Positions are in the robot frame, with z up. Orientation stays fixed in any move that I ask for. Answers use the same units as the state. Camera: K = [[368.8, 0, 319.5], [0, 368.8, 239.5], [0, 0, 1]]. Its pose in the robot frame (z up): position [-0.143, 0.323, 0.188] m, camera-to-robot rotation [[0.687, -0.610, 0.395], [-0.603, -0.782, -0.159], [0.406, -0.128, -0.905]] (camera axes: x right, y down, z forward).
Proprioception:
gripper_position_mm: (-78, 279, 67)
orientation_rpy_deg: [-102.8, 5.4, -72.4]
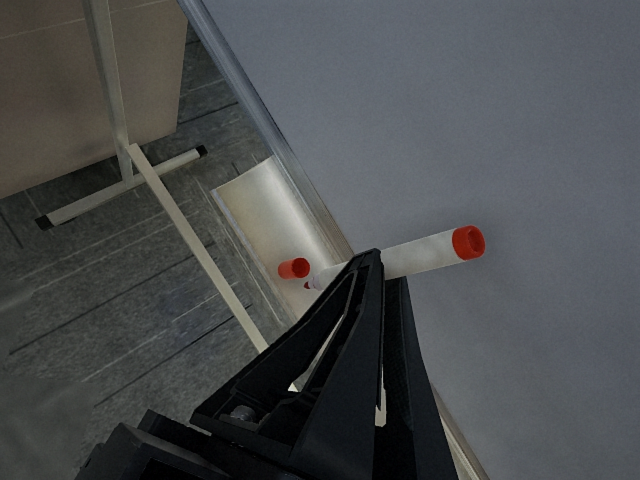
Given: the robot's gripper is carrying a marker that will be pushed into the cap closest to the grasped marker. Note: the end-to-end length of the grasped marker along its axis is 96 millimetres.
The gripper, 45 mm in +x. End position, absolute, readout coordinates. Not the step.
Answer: (-33, 279, 67)

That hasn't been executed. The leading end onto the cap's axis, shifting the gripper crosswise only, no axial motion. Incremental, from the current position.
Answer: (5, 8, 0)
